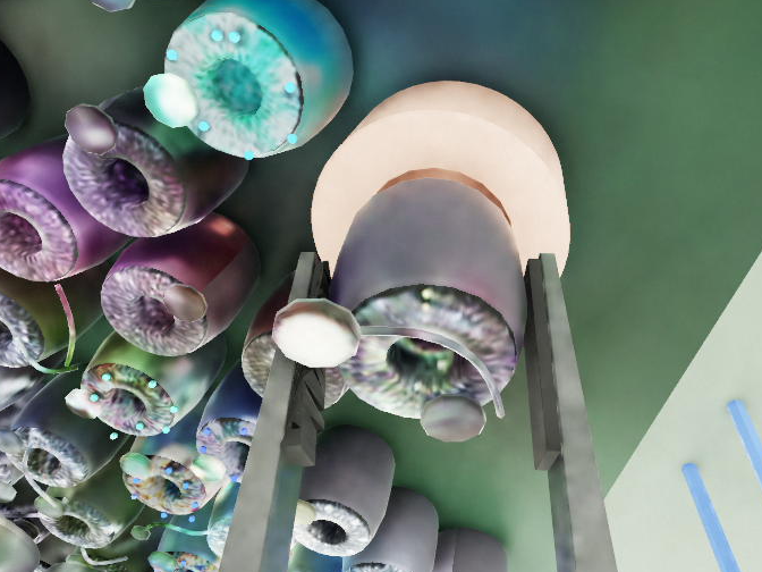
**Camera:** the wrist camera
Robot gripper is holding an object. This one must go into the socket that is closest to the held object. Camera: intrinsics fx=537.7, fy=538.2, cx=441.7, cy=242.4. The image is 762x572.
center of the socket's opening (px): (436, 239)
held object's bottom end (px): (430, 246)
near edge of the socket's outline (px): (457, 171)
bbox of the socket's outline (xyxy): [362, 168, 512, 300]
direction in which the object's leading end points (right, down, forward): [0.01, -0.57, 0.82]
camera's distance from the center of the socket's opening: 18.7 cm
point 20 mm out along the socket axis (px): (427, 270)
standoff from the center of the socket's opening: 21.4 mm
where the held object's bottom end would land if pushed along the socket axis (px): (440, 215)

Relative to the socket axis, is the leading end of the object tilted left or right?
left

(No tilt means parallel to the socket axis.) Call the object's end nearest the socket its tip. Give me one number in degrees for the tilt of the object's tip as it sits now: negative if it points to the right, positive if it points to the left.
+8°

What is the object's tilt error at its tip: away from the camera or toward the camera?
The tip is off by 3° toward the camera.

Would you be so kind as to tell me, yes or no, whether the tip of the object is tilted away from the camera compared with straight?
No

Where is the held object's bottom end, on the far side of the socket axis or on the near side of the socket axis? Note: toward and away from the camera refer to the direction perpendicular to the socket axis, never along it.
near side
